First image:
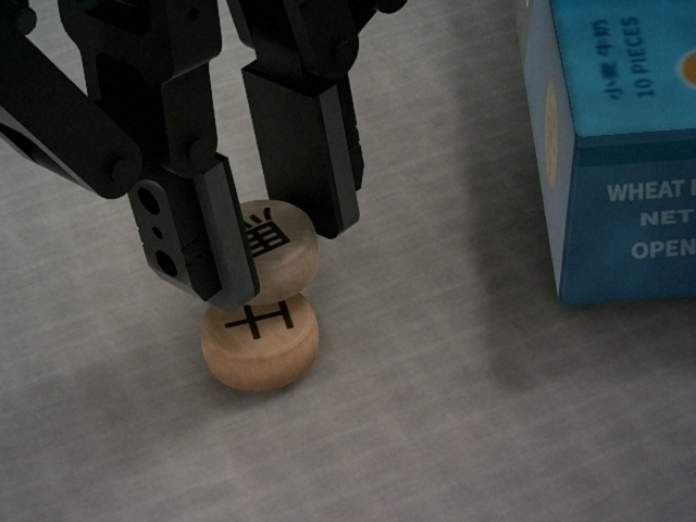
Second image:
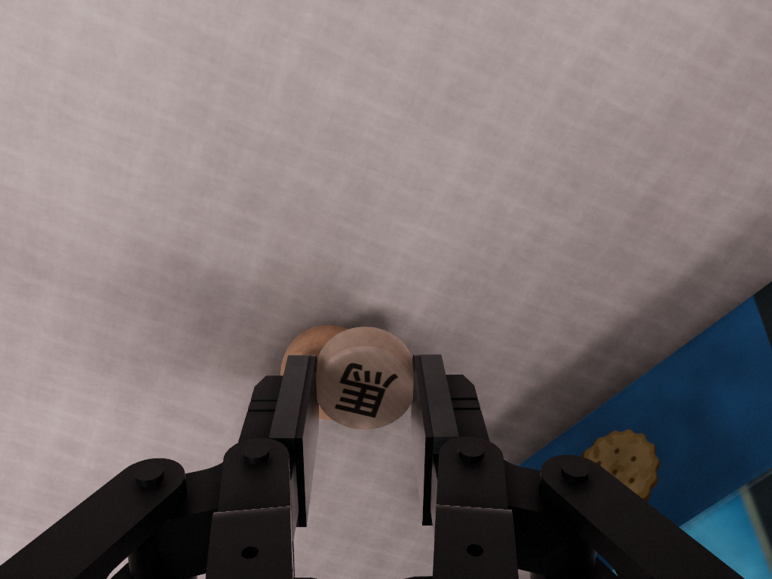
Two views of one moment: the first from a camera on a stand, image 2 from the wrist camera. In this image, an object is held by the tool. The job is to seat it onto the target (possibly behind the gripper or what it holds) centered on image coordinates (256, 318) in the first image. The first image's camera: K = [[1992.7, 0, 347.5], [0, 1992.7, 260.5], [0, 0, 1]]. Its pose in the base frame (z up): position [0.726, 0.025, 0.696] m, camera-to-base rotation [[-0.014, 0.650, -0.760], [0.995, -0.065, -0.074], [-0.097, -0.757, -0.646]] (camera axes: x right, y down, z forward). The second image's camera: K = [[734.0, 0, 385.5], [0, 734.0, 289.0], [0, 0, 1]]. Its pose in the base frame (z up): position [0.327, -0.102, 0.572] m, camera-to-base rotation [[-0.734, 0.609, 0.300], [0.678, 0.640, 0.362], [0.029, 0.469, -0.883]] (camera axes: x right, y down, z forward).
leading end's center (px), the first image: (263,270)
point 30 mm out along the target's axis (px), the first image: (238,209)
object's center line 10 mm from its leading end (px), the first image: (257,234)
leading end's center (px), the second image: (365,366)
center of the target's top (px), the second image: (327,384)
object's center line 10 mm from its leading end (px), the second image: (365,389)
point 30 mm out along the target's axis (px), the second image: (322,462)
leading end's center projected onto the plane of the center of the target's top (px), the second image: (365,360)
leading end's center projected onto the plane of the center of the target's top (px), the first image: (265,280)
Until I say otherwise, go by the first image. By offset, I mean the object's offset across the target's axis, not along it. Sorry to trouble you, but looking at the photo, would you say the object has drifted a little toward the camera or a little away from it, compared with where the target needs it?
away
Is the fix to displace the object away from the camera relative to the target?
No
